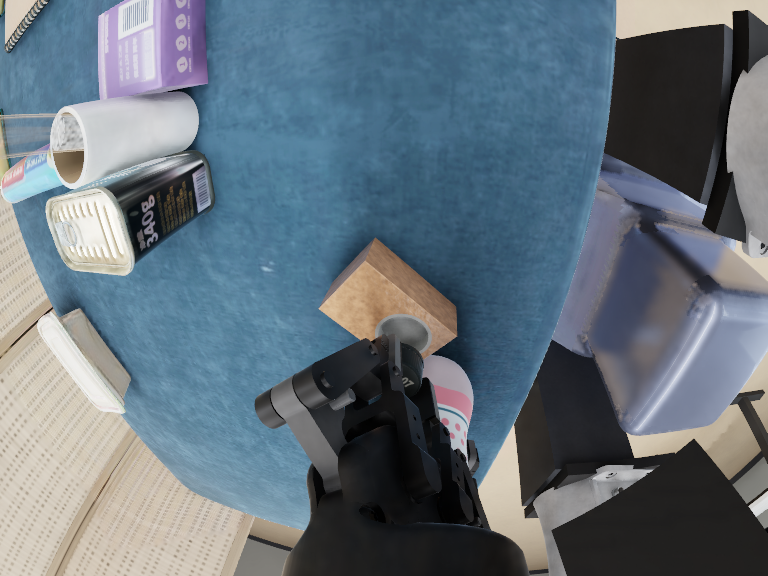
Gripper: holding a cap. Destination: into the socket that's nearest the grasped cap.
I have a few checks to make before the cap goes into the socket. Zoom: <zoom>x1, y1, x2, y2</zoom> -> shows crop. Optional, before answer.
<zoom>350, 300, 460, 410</zoom>
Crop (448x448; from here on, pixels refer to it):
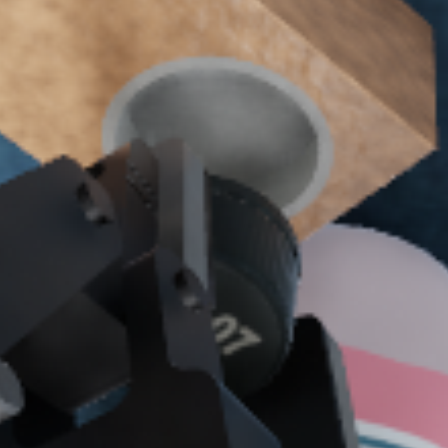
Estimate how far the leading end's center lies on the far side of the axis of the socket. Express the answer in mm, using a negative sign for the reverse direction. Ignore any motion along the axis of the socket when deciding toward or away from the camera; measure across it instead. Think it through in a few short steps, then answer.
Leading end at (199, 256), socket at (216, 149)
Gap along the axis ≈ 20.2 mm
Pushed straight in, it lands at (214, 169)
Its miss has a component of 19.9 px further from the camera
Scale that way ≈ 4.58 px/mm
Offset = 19.9 / 4.58 = 4.3 mm
Answer: +4.3
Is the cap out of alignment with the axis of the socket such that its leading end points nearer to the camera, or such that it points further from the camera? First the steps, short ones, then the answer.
If it were straight, the cap would be seen about 46° from end-on
It's seen about 37° from end-on
Its back end leans 46 - 37 = 9° nearer to the camera, so its leading end points further from the camera
Answer: further
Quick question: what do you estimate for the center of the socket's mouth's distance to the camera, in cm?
21.9 cm
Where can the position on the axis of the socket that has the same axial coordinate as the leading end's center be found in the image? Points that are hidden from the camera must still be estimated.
(201, 237)
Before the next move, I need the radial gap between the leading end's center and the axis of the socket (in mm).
4.4
